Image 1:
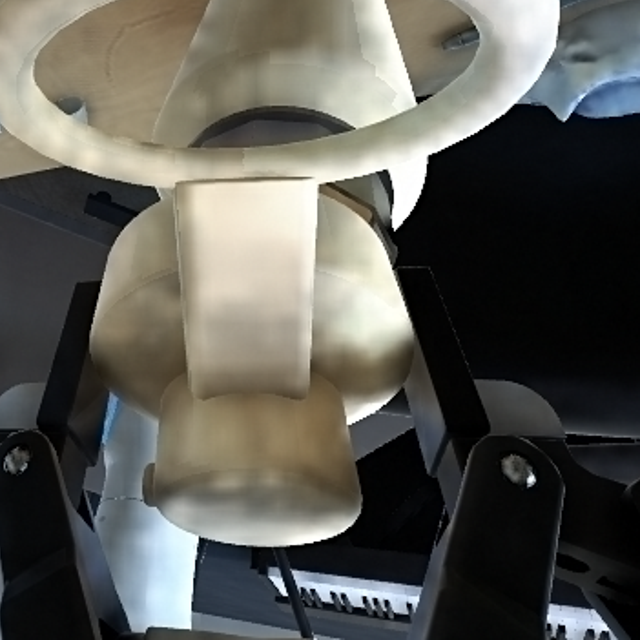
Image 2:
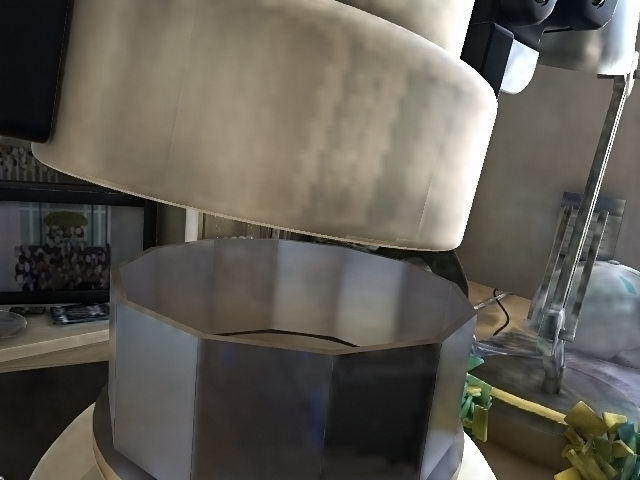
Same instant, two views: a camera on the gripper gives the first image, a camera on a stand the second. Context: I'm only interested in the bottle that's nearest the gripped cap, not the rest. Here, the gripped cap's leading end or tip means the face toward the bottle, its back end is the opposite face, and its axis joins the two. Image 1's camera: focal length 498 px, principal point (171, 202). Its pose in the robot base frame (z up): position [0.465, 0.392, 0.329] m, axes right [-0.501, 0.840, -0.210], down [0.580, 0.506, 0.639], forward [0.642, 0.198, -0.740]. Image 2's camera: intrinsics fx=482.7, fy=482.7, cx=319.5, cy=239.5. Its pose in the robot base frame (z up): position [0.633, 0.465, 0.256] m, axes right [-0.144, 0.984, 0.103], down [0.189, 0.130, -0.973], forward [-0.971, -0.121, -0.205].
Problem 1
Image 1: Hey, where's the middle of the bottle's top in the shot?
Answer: (272, 260)

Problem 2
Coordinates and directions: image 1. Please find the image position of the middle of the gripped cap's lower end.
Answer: (242, 286)

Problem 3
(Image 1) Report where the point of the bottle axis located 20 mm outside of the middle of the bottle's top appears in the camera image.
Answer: (267, 319)

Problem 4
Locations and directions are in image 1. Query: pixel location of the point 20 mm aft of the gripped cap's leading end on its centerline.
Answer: (245, 355)

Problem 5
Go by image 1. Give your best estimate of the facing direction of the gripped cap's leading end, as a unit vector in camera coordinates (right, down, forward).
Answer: [0.08, -0.64, 0.76]

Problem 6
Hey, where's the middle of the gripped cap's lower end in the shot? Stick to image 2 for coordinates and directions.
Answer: (259, 198)

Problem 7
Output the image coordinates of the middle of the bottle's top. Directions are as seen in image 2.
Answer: (296, 276)

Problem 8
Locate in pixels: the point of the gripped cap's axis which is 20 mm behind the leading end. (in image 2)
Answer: (283, 84)

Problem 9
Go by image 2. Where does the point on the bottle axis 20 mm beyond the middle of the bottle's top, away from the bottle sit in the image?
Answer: (306, 166)

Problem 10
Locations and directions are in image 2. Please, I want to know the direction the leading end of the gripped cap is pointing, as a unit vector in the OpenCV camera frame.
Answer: [-0.22, 0.96, 0.14]

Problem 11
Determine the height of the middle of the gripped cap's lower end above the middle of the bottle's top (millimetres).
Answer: 13.6 mm

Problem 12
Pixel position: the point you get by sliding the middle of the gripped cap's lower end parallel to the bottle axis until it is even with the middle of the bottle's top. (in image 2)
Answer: (253, 272)

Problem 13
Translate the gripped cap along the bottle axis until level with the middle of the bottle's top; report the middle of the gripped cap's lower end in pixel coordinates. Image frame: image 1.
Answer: (247, 249)

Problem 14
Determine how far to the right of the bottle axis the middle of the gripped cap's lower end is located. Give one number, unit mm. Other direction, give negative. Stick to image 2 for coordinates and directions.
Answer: -7.8

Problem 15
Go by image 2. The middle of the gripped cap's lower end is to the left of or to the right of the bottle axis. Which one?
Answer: left

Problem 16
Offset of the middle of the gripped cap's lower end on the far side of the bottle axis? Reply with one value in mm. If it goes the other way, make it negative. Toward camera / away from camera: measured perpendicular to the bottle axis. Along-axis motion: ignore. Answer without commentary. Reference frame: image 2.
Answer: 0.7

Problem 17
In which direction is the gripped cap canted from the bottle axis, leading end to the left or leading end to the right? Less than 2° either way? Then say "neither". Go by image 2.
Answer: left

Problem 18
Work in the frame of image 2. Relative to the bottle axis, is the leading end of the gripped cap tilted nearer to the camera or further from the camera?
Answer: nearer
